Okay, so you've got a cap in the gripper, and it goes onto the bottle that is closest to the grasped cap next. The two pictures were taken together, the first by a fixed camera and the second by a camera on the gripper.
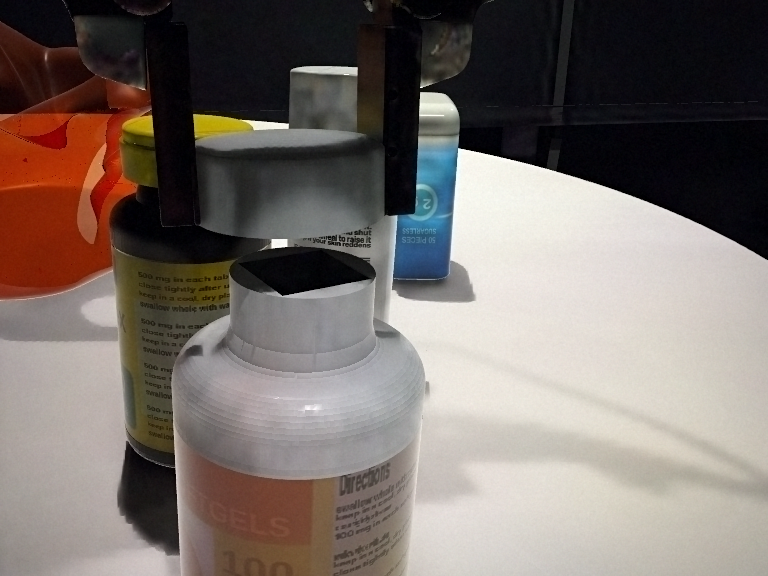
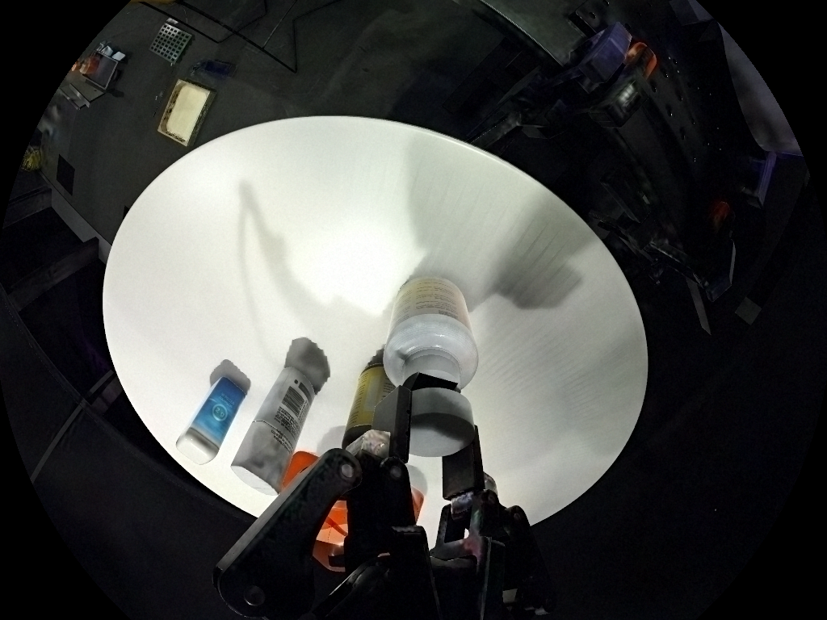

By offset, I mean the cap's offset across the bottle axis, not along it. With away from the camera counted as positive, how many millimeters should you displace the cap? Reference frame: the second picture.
-3.4 mm
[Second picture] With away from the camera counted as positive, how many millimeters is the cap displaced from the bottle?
3.4 mm
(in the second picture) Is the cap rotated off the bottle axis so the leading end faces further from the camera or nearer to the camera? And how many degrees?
nearer, 4°
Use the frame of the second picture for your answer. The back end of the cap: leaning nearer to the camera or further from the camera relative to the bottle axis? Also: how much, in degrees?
further, 4°
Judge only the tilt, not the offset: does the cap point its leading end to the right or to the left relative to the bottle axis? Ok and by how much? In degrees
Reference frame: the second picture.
0°
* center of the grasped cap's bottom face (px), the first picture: (290, 212)
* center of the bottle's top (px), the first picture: (303, 270)
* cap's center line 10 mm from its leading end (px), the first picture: (288, 164)
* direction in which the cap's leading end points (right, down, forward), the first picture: [0.00, 0.94, 0.34]
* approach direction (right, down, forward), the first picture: [-0.06, 0.93, 0.37]
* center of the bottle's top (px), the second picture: (431, 391)
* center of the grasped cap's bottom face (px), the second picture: (432, 413)
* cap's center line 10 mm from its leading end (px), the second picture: (432, 430)
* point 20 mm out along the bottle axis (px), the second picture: (431, 421)
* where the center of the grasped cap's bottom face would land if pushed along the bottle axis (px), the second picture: (432, 396)
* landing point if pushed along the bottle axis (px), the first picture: (289, 267)
